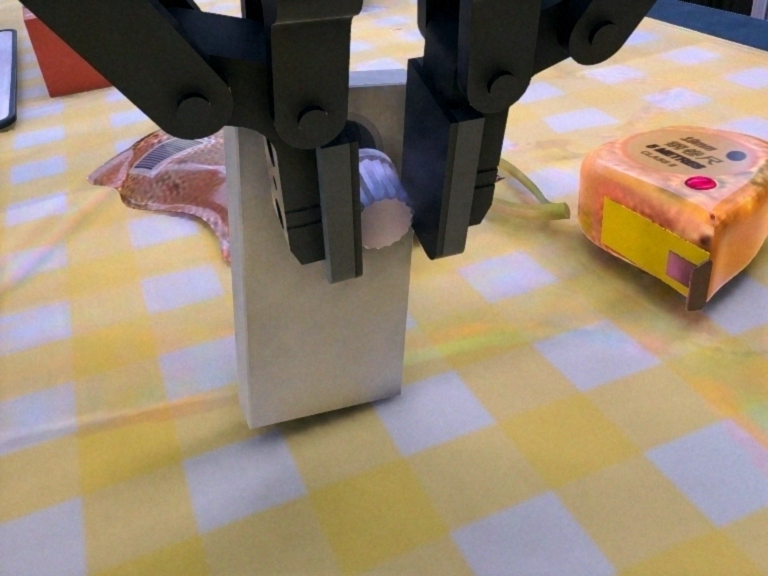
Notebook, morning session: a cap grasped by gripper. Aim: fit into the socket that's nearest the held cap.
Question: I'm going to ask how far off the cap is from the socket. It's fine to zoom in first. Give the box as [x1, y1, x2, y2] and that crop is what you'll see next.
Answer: [260, 120, 420, 280]
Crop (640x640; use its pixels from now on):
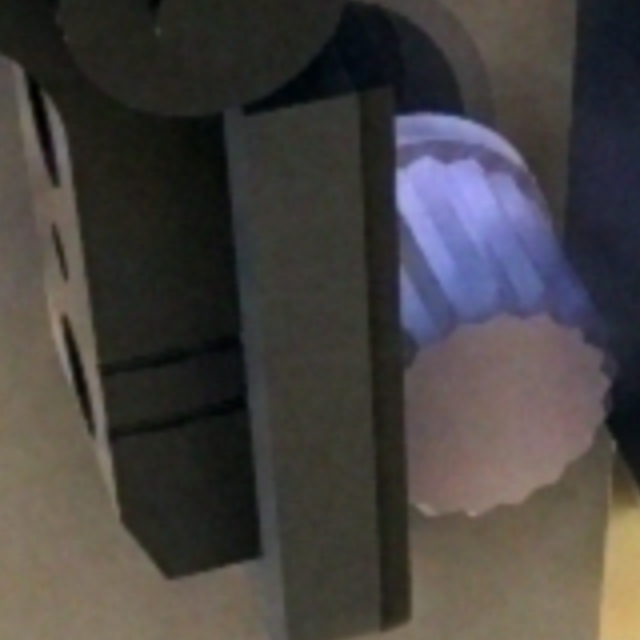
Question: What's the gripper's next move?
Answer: Swing the cap's tail end 3° right and 13° up in the image, pivoting on its leading end. Shift the cap 0.9 mm left and 2.6 mm up in the image. Then guide it straight in.
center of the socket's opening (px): [325, 149]
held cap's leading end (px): [397, 242]
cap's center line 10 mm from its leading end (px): [453, 346]
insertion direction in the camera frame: [-0.40, -0.47, 0.79]
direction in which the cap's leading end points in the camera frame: [-0.33, -0.67, 0.67]
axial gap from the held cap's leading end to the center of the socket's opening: 9.2 mm
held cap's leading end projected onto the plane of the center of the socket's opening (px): [340, 188]
